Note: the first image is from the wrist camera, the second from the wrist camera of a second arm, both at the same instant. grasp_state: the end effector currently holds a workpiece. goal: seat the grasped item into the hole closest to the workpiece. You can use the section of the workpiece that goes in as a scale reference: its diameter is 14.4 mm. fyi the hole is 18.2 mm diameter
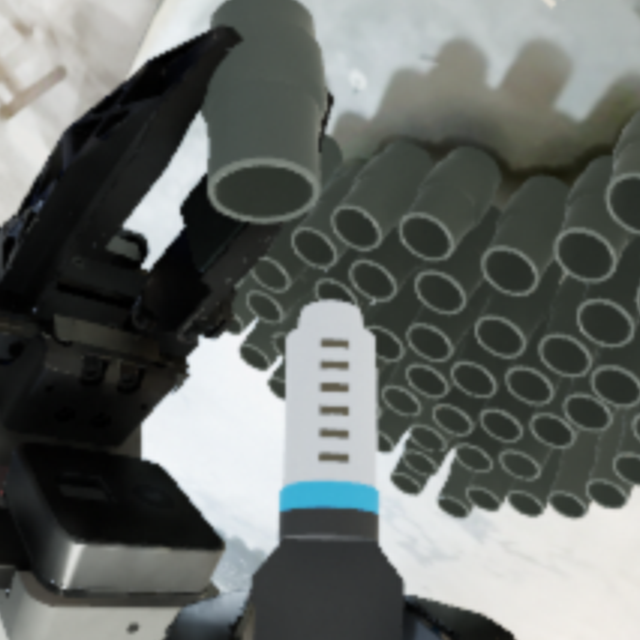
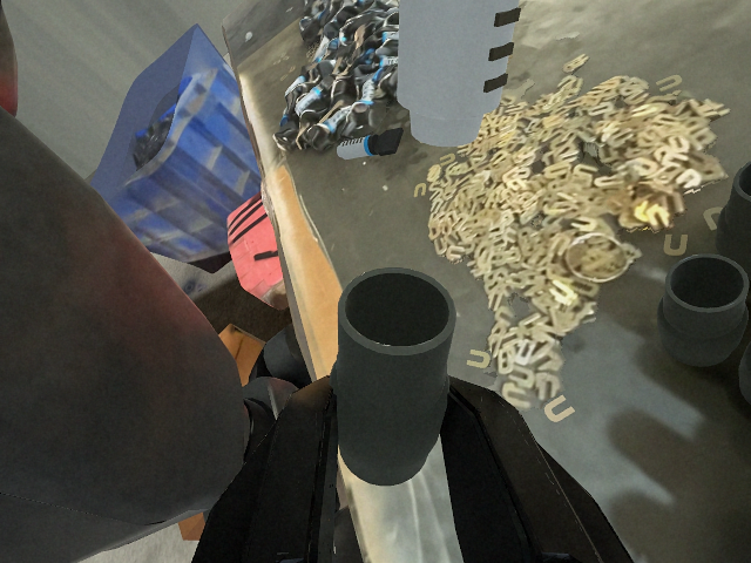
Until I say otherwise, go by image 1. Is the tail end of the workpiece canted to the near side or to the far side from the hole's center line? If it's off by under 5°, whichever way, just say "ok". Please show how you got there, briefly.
If it were straight, the workpiece would be seen about 64° from end-on
It's seen about 64° from end-on
Its tail end leans 64 - 64 = 0°
Final answer: ok
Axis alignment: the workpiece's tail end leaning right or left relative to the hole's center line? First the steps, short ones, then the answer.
Leading end at [331, 313]
50 mm back along its center line: [326, 619]
If it were straight, that would be at [337, 620]
The difference has a component of 11.6 px left
At about 6.6 px/mm, that's 11.6 / 6.6 = 1.8 mm
Its tail end leans asin(1.8 / 50) = 2° that way, so its leading end points right
Final answer: Left
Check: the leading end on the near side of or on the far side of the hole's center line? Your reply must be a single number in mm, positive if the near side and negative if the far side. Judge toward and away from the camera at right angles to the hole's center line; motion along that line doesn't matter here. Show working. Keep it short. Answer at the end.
Image 1: leading end at [331, 313], hole at [263, 194]
Image 2: leading end at [444, 132], hole at [397, 304]
Let g be the gap along the axis, d the offset away from image 1's camera, and s the offset to the right in image 1
s ≈ 11.2 mm
In image 1 it looks 19.9 mm out along the axis: 0.81 g + 0.59 d - 0.03 s = 19.9
In image 2 it looks 26.4 mm out along the axis: 0.71 g - 0.43 d + 0.55 s = 26.4
Solving: g = 26.9 mm, d = -2.6 mm
Final answer: 2.6
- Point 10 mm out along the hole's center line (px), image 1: [264, 238]
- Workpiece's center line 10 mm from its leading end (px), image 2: [451, 59]
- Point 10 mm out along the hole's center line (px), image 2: [401, 259]
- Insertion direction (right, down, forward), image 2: [-0.02, 0.75, 0.66]
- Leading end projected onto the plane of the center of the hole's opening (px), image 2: [425, 269]
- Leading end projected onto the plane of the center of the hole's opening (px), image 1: [324, 185]
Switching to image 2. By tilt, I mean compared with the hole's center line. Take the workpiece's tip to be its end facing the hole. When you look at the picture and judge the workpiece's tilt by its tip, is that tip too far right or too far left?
The tip is too far right.
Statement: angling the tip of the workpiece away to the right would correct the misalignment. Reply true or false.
false
